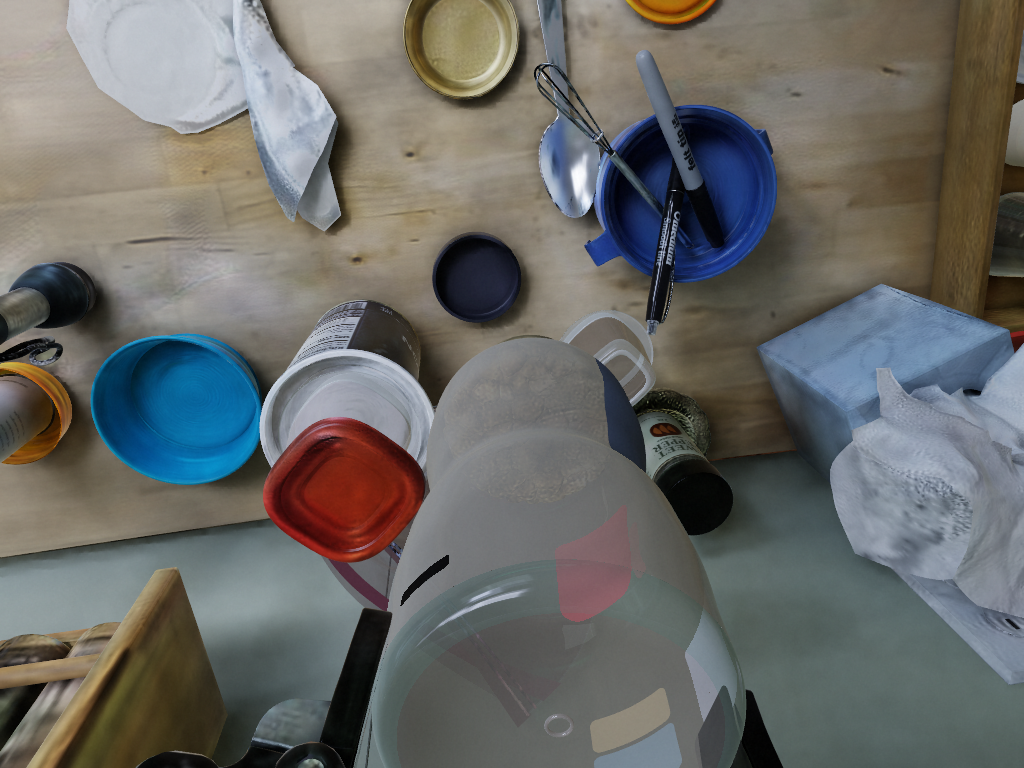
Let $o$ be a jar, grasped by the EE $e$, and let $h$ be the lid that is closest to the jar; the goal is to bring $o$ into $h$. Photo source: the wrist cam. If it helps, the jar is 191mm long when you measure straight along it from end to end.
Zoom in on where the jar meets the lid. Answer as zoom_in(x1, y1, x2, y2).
zoom_in(250, 160, 850, 760)
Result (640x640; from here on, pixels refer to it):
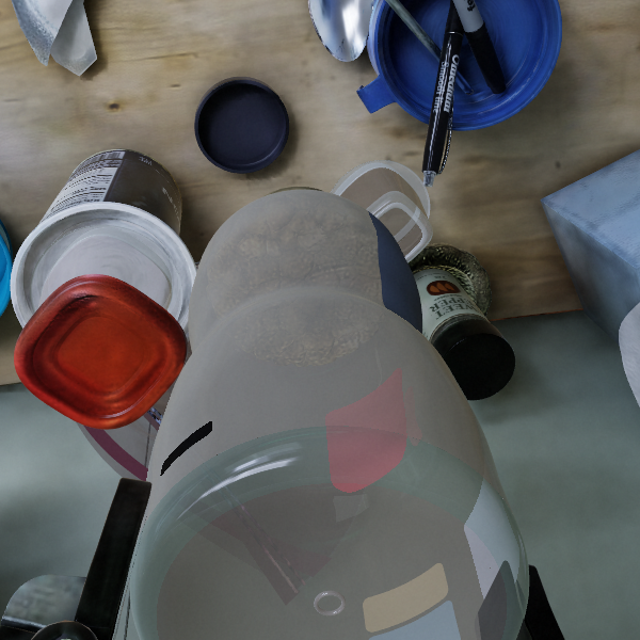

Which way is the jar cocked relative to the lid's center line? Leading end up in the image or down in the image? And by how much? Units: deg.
1° up

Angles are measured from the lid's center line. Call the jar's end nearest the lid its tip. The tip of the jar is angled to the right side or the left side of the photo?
It is angled to the right side.

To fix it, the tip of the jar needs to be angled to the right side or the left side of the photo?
It needs to be angled to the left side.

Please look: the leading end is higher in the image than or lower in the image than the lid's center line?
Lower

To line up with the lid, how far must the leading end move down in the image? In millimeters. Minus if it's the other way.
-11
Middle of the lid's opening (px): [242, 127]
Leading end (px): [297, 248]
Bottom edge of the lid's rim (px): [243, 170]
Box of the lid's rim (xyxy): [198, 83, 285, 169]
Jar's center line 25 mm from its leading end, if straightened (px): [305, 270]
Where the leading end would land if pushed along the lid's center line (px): [264, 143]
